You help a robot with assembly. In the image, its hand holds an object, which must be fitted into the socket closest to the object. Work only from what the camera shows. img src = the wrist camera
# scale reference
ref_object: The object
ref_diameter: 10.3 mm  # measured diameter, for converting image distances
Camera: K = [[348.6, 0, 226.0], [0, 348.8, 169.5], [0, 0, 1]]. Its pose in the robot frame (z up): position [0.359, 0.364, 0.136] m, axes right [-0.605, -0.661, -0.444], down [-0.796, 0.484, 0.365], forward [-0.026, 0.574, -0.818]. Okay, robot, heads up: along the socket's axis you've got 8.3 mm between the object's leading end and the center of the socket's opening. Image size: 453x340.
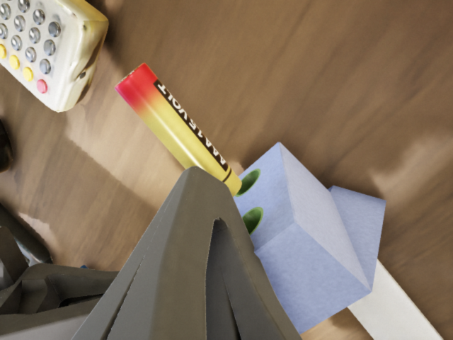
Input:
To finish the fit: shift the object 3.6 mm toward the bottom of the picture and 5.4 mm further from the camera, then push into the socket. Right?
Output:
Not yet. That move goes the wrong way. Tilt the object's rear end 7 deg toward the bottom of the picture and 8 deg further from the camera, pivoting on its leading end. Shift the object 3.6 mm toward the bottom of the picture and 5.4 mm nearer to the camera. Then slide it straight in.

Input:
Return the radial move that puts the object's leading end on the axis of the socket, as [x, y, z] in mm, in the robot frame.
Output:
[-2.0, -0.7, 6.2]

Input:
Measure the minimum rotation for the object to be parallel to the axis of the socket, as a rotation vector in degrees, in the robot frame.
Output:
[-3, 1, 10]

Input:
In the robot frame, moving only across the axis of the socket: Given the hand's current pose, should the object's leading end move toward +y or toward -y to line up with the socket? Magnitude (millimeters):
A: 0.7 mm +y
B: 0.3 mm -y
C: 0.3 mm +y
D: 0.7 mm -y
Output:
D
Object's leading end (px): [230, 193]
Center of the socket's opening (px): [246, 224]
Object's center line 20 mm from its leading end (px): [188, 145]
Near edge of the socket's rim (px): [253, 230]
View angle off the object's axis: 64 deg
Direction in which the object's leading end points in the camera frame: [0.59, 0.71, 0.39]
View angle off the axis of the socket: 66 deg
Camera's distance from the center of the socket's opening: 10.4 cm
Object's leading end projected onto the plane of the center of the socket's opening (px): [249, 210]
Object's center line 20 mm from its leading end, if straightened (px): [180, 150]
